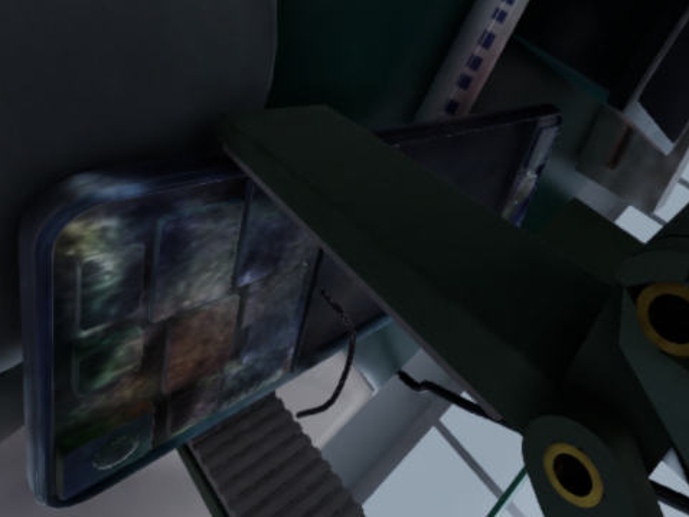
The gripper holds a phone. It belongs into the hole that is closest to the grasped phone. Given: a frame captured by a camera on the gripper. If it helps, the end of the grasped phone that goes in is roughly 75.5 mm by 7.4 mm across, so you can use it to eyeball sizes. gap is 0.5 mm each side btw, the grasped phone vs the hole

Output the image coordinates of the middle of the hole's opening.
(633, 118)

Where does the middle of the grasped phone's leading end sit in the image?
(531, 181)

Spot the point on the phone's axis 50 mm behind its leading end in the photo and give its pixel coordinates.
(463, 208)

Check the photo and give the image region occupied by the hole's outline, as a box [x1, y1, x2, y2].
[603, 61, 666, 171]

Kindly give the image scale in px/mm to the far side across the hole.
1.5

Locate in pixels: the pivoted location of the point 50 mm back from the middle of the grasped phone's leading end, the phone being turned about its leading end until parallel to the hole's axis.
(462, 206)

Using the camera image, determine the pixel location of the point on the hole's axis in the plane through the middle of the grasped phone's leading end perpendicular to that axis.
(533, 141)

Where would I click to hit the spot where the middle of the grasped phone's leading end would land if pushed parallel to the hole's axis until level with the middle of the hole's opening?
(631, 145)

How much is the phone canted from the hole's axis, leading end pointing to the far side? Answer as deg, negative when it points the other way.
0

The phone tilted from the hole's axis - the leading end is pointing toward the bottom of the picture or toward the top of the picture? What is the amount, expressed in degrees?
up, 1°

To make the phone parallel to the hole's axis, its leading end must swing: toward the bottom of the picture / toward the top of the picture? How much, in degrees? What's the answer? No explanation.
down, 1°

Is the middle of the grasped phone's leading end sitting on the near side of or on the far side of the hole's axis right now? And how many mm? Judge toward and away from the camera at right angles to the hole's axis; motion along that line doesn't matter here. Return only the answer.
far side, 6.9 mm

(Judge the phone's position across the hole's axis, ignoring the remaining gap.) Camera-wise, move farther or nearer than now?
Nearer
